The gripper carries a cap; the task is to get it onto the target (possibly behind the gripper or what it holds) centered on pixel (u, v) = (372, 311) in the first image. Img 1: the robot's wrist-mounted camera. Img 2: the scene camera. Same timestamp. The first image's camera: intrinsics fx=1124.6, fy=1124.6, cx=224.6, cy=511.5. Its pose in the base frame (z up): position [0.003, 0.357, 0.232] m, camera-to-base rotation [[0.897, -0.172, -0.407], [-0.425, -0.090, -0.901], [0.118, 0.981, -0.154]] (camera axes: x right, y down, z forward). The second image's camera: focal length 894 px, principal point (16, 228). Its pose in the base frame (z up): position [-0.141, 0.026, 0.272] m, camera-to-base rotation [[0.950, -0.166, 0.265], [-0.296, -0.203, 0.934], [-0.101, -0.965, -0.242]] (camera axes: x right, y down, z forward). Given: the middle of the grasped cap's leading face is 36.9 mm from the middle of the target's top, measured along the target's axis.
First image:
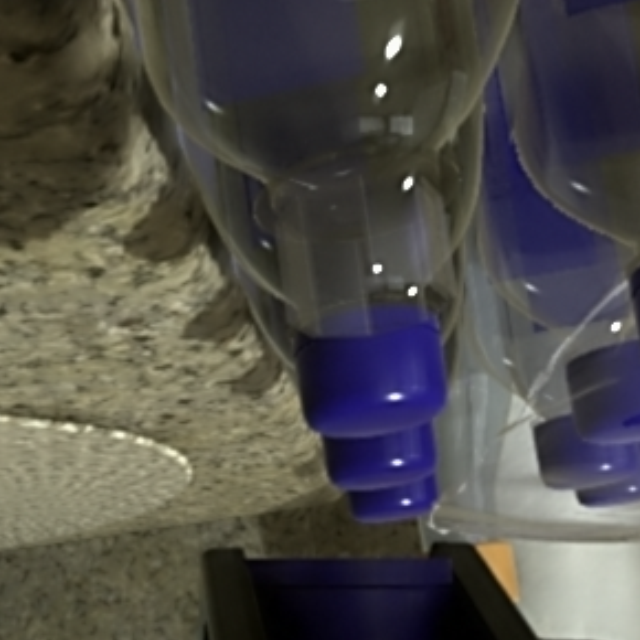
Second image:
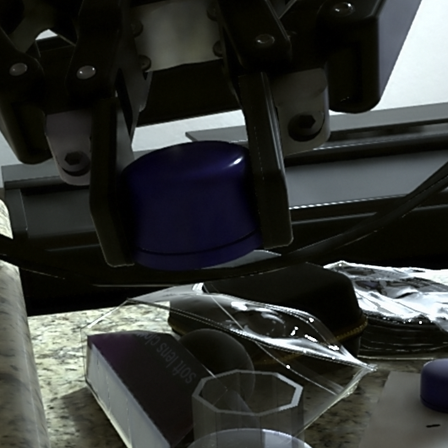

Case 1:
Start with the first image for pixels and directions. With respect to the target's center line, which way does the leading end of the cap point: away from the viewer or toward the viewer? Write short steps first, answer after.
If it were straight, the cap would be seen about 84° from end-on
It's seen about 90° from end-on
Its back end leans 90 - 84 = 6° away from the viewer, so its leading end points toward the viewer
Final answer: Toward

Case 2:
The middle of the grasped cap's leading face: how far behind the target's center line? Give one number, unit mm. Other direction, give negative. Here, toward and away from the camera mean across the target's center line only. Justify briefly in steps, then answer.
The first image: leading end at (344, 558), target at (372, 311)
The second image: leading end at (198, 241), target at (247, 391)
Let g be the gap along the axis, d the offset away from the first image's camera, and s the offset to the right in the first image
s ≈ -9.1 mm
In the first image it looks 34.3 mm out along the axis: 0.95 g + 0.31 d + 0.01 s = 34.3
In the second image it looks 33.6 mm out along the axis: 0.91 g - 0.41 d + 0.1 s = 33.6
Solving: g = 36.9 mm, d = -2.2 mm
Final answer: -2.2
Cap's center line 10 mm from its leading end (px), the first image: (345, 627)
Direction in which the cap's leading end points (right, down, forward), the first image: [0.00, -1.00, 0.04]
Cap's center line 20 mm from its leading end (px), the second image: (183, 158)
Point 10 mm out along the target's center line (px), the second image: (245, 351)
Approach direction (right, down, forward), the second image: [0.10, 0.97, 0.24]
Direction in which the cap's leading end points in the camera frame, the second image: [0.23, 0.92, 0.33]
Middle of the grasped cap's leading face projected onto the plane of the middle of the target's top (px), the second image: (206, 390)
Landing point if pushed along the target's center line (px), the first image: (311, 315)

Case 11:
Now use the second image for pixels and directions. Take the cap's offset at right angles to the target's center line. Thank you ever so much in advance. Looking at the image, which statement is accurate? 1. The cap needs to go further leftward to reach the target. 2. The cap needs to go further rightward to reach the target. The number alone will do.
2
